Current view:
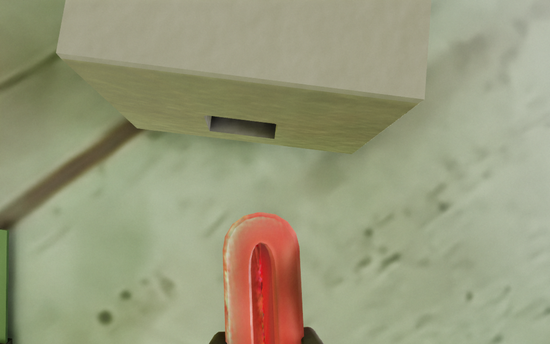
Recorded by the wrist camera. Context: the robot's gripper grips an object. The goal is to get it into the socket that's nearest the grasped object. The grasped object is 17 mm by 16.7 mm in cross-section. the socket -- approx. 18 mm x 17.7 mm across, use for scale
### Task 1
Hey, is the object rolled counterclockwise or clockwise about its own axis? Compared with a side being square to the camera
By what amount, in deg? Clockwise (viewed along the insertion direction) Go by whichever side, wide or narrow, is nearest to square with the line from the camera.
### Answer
clockwise, 1°
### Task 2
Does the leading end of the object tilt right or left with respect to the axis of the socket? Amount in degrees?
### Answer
left, 9°
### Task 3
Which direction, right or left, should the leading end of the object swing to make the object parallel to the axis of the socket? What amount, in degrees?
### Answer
right, 9°
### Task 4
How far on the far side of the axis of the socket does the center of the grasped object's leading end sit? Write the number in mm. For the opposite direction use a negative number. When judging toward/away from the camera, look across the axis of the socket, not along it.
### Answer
-6.1
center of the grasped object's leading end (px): x=259, y=213
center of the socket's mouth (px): x=241, y=127
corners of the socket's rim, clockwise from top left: x=203, y=114, x=278, y=124, x=274, y=138, x=209, y=131
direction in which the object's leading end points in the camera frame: [-0.05, -0.99, 0.12]
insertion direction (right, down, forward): [0.11, -0.98, 0.13]
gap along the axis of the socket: 21.5 mm
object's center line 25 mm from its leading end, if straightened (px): x=246, y=320
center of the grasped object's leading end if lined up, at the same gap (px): x=231, y=211
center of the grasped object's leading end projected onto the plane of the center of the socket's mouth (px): x=269, y=125
